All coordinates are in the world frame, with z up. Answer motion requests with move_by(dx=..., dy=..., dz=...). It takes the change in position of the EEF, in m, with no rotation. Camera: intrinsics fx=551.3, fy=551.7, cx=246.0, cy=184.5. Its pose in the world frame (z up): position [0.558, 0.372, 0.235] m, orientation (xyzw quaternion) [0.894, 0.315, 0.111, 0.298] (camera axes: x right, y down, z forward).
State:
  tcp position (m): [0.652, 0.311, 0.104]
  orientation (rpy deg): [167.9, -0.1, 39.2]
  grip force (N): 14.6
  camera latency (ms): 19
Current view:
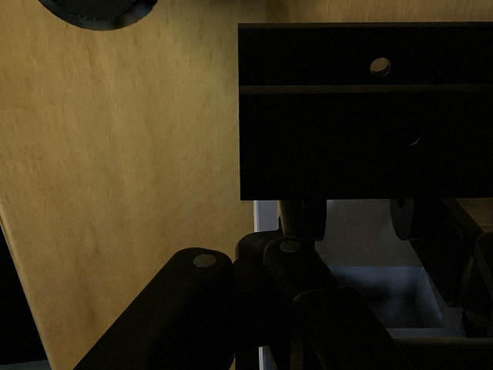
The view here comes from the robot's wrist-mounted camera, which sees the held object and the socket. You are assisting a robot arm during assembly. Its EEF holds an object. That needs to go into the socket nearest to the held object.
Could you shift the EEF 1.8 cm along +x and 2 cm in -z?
move_by(dx=0.018, dy=0.000, dz=-0.020)
